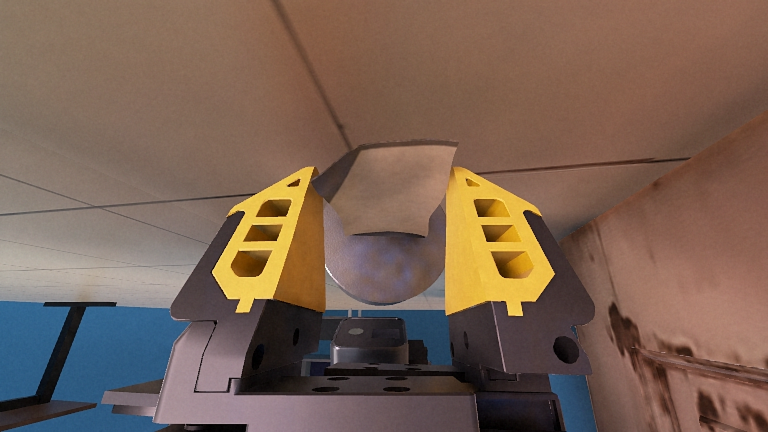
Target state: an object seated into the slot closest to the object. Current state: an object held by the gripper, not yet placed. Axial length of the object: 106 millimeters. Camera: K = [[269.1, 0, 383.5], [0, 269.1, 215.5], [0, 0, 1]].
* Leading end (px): (385,233)
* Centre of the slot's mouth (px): (385,232)
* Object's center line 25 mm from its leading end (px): (386,221)
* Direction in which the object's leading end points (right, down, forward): [0.00, 0.35, 0.94]
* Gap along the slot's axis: 4.7 mm
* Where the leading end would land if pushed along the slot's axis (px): (385,235)
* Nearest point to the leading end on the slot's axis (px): (386,230)

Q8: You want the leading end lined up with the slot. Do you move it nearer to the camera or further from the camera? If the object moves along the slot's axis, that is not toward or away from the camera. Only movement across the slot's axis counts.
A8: Further

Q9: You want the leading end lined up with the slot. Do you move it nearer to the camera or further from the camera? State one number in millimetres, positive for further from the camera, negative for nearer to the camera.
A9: 2.3

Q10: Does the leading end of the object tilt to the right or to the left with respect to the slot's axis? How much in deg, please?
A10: 5° right

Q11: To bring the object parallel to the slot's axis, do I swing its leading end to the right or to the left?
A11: Left

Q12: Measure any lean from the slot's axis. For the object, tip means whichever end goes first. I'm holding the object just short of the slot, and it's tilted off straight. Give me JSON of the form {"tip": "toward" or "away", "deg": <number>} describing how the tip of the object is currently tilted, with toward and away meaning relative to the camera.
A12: {"tip": "away", "deg": 2}

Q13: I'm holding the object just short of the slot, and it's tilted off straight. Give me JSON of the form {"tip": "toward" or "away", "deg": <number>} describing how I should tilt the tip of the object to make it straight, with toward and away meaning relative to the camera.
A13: {"tip": "toward", "deg": 2}
